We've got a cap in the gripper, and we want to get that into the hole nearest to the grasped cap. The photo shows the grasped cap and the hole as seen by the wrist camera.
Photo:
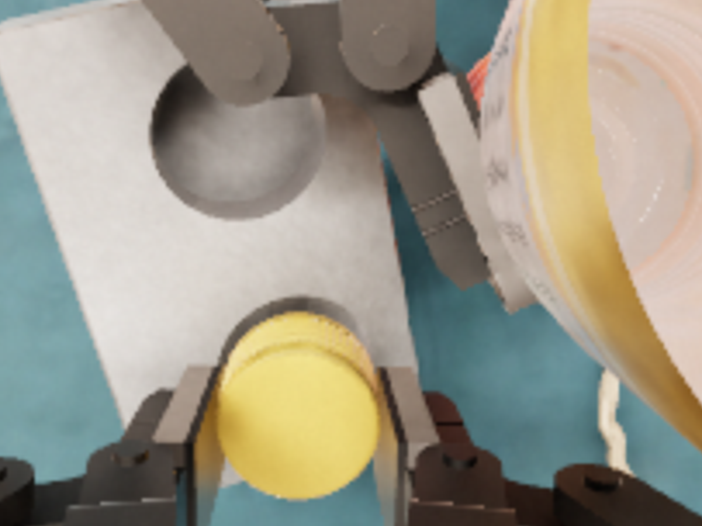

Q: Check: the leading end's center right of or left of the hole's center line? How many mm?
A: left, 0.6 mm
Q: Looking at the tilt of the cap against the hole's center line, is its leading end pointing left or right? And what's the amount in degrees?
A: right, 7°
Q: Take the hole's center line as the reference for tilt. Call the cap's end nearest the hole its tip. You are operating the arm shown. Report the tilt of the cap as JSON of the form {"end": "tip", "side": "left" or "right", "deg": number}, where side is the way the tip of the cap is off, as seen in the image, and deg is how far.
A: {"end": "tip", "side": "right", "deg": 7}
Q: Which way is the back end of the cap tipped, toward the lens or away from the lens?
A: Toward the lens
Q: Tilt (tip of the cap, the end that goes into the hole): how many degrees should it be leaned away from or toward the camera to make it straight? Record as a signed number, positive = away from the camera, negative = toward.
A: -14°
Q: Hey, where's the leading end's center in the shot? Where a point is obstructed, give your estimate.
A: (299, 385)
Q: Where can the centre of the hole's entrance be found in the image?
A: (296, 367)
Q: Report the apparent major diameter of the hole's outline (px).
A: 157 px
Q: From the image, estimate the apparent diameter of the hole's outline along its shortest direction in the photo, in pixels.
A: 134 px
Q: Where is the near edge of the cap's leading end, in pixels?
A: (276, 316)
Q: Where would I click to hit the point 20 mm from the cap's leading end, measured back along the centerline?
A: (298, 424)
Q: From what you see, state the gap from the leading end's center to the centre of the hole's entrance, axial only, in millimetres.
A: 7.7 mm
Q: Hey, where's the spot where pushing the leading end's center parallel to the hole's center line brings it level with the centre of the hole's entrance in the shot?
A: (293, 367)
